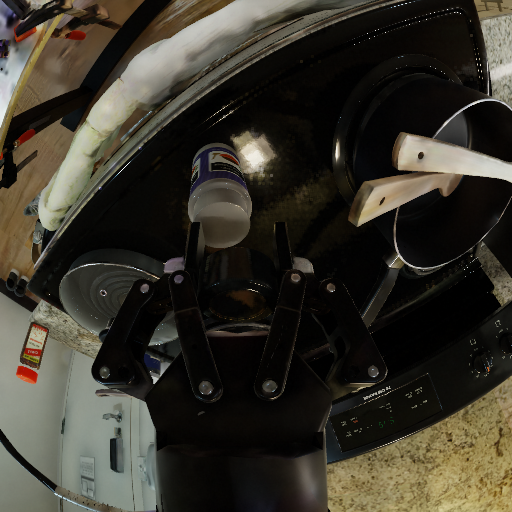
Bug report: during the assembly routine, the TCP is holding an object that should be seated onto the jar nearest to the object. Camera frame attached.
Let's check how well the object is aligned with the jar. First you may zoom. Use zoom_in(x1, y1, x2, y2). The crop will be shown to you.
zoom_in(110, 150, 310, 350)
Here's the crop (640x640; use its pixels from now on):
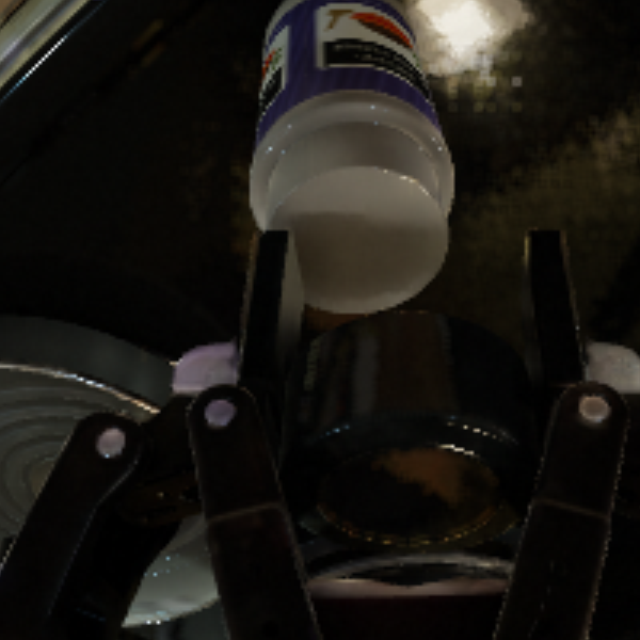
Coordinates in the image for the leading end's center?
(408, 396)
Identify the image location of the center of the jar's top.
(357, 245)
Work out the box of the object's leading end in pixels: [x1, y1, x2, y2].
[286, 310, 529, 465]
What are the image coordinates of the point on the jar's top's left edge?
(265, 257)
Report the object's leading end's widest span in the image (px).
243 px
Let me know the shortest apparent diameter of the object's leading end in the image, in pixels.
154 px
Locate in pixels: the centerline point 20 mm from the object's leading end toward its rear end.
(410, 489)
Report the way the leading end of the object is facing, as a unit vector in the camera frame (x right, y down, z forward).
[-0.06, -0.74, 0.68]
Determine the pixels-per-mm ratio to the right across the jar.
4.8
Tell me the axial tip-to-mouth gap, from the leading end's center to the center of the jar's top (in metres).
0.0370 m
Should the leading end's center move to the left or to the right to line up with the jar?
left
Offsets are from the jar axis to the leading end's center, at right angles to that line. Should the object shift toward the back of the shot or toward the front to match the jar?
Toward the front
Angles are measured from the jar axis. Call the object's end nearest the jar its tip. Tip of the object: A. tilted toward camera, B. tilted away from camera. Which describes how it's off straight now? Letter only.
A
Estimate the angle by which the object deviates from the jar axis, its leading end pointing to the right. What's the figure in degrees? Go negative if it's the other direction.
6
